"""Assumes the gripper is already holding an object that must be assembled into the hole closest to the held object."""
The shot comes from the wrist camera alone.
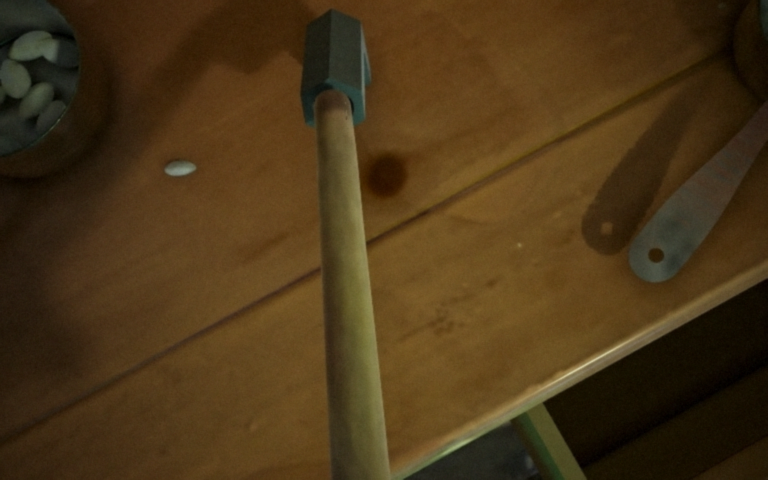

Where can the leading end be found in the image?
(331, 100)
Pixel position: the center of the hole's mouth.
(333, 108)
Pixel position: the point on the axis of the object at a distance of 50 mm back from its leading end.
(340, 212)
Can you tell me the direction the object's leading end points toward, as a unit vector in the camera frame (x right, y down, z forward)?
[-0.10, -0.73, 0.67]
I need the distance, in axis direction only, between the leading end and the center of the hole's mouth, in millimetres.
5.4 mm
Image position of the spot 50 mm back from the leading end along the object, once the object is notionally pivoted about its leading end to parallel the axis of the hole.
(327, 204)
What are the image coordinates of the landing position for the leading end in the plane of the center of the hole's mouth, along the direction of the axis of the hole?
(332, 90)
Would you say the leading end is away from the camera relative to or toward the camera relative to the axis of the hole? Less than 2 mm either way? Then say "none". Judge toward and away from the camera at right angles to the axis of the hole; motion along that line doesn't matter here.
Toward
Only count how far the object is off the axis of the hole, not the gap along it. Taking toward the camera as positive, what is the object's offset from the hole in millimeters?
6.6 mm
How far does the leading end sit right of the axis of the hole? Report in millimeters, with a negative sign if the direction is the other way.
-0.5
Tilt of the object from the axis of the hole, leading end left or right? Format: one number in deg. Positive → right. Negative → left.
-4
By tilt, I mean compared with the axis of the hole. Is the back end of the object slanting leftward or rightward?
It slants rightward.
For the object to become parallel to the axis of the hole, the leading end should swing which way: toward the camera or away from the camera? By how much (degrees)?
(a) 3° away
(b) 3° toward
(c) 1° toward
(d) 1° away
a
